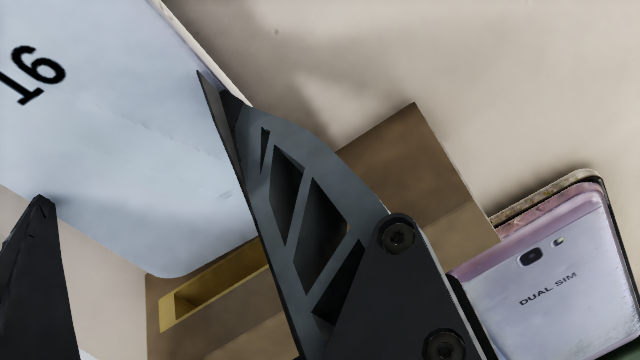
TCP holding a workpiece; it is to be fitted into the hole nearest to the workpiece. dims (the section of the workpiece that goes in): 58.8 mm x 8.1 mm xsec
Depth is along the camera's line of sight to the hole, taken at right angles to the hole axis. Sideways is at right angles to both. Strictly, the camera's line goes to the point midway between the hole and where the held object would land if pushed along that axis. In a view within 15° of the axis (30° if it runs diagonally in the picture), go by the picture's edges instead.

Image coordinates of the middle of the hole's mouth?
(249, 260)
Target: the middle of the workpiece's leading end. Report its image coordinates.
(241, 233)
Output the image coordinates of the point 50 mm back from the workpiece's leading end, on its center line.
(137, 149)
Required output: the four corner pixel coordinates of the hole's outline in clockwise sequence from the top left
(173, 293), (325, 197), (334, 223), (175, 320)
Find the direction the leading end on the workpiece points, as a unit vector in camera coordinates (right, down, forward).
[0.44, 0.50, 0.75]
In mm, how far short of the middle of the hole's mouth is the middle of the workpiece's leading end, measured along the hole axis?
5.3 mm
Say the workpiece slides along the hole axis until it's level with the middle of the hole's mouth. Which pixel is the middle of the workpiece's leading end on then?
(251, 241)
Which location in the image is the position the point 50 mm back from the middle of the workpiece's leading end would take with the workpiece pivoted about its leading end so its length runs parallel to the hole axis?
(126, 143)
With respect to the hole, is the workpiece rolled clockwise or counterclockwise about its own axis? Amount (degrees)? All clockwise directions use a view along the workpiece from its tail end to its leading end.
clockwise, 0.9°
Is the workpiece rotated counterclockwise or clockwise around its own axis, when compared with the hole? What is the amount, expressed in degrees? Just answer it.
clockwise, 0.9°
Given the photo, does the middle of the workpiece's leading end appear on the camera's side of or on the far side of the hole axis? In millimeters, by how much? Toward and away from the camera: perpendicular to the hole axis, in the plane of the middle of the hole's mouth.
far side, 4.7 mm
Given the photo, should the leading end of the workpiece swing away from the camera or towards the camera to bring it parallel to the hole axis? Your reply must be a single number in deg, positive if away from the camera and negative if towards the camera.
-6.9
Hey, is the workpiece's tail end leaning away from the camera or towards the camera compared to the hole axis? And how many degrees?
towards, 6.9°
